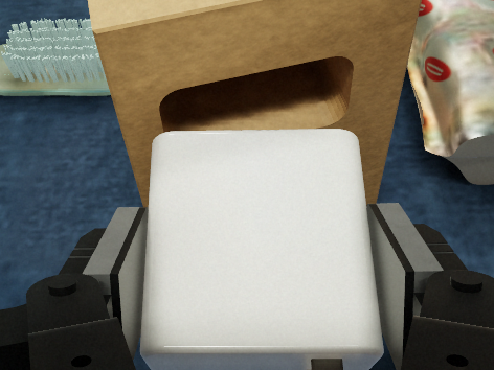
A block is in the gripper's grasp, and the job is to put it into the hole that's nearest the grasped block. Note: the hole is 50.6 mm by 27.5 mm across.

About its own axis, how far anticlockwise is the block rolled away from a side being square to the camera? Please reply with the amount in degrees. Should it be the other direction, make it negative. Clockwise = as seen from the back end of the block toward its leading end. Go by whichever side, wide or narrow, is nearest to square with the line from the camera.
-2

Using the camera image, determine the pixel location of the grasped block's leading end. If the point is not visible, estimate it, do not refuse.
(254, 153)

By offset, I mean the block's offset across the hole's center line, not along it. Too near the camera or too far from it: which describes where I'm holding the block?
Too far from it.

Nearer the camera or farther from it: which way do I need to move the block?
Nearer the camera.

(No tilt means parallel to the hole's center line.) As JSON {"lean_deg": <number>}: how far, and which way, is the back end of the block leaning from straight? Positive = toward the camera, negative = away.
{"lean_deg": -7}

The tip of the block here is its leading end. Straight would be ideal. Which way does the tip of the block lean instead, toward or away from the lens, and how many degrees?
Toward the lens, 7°

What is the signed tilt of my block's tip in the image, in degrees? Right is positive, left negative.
15°

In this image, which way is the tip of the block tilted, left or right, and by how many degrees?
Right, 15 degrees

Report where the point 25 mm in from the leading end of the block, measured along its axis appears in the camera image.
(256, 248)

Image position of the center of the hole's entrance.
(258, 108)

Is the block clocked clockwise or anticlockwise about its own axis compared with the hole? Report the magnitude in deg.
1 deg clockwise

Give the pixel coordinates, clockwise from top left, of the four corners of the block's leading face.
(149, 129), (361, 126), (346, 175), (161, 177)

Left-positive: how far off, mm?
4.7 mm

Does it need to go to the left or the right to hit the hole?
right

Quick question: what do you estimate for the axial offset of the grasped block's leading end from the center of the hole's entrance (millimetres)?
11.8

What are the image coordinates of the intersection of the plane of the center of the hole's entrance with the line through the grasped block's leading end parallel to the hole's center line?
(242, 119)
